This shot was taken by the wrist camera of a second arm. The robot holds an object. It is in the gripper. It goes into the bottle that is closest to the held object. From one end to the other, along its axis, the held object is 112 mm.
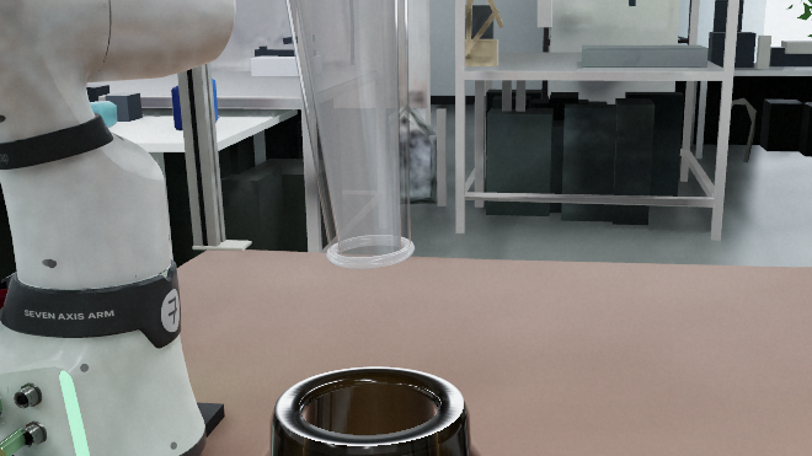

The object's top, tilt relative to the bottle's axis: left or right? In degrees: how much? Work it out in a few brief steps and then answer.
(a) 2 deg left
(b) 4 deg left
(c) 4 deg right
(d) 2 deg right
Lower end at x=371, y=256
30 mm back along its center line: x=350, y=36
If it were straight, that would be at x=364, y=35
The difference has a component of 14.5 px left
At about 7.71 px/mm, that's 14.5 / 7.71 = 1.9 mm
Its top leans asin(1.9 / 30) = 4° that way, so its lower end points right
=> b
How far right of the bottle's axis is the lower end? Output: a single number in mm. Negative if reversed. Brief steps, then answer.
Lower end at x=371, y=256, bottle at x=370, y=403
Gap along the axis ≈ 22.3 mm
Pushed straight in, it lands at x=375, y=403
Its miss has a component of 5.0 px right
Scale that way ≈ 6.85 px/mm
Offset = 5.0 / 6.85 = 0.7 mm
=> +0.7
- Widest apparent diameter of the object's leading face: 89 px
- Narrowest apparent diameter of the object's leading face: 26 px
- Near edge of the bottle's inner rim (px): x=371, y=434
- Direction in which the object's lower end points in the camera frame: [0.07, 0.95, 0.31]
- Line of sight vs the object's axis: 73 deg
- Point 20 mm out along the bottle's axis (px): x=366, y=272
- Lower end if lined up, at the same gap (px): x=365, y=256
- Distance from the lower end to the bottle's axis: 0.7 mm
